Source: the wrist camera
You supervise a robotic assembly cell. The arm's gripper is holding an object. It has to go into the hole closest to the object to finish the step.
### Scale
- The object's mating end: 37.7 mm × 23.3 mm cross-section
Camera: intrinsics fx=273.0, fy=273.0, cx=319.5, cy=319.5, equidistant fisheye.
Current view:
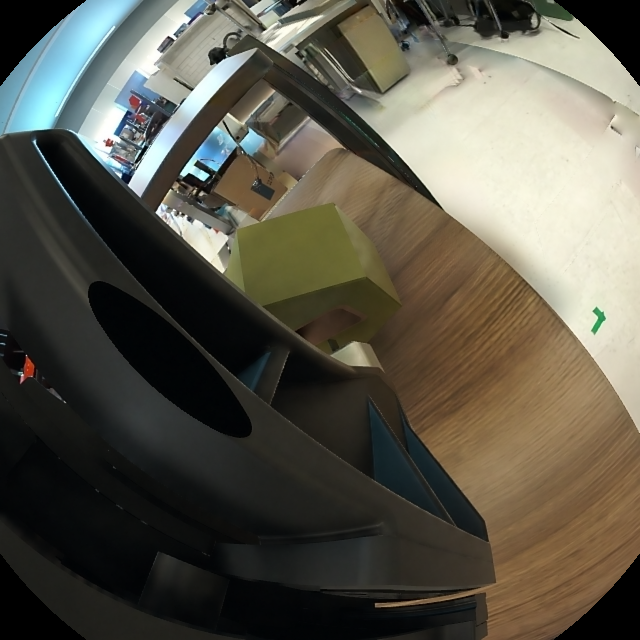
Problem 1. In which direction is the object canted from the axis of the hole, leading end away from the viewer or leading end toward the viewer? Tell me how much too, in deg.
Away, 1°
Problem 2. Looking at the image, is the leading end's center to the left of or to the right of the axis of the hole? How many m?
Left, 0.0004 m
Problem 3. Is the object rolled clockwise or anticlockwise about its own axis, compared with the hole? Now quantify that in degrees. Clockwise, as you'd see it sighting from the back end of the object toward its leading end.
Anticlockwise, 1°
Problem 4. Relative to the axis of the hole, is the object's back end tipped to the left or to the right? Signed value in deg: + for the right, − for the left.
8
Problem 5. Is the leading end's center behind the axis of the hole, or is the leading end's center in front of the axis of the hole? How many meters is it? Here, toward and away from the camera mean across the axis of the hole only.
In front, 0.0002 m
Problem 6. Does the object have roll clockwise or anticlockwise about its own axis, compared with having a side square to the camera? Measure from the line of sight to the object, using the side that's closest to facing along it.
Anticlockwise
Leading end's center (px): x=321, y=346
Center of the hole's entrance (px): x=317, y=331
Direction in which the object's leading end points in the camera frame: [-0.40, -0.82, 0.41]
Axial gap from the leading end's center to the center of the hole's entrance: 0.0077 m
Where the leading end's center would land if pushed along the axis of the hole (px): x=317, y=332
